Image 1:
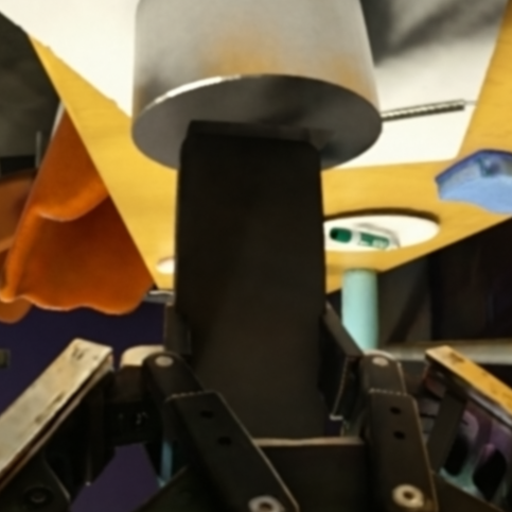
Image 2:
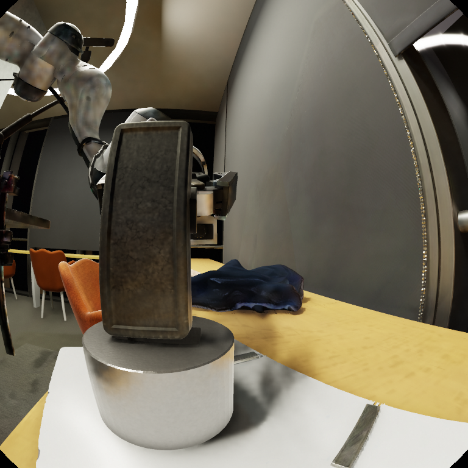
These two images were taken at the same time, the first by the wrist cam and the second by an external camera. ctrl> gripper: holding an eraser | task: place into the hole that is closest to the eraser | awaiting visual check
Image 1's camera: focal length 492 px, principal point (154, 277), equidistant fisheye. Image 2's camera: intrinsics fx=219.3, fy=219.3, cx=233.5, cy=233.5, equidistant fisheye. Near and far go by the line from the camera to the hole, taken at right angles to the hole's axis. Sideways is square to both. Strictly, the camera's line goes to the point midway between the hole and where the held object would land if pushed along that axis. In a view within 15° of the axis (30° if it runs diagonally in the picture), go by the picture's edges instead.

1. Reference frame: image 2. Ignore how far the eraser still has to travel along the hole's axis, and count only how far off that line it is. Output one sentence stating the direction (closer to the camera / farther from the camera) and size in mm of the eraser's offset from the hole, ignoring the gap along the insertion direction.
The eraser is 3.9 mm closer to the camera.
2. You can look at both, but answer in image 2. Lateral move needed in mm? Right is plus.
4.8 mm
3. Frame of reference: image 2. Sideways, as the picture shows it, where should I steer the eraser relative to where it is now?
Further right
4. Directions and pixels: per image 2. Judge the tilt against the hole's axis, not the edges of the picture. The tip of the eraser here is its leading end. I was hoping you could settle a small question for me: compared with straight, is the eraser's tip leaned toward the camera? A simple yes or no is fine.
Yes
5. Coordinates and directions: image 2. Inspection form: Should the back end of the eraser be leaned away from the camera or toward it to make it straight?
The back end should be leaned 2° toward the camera.
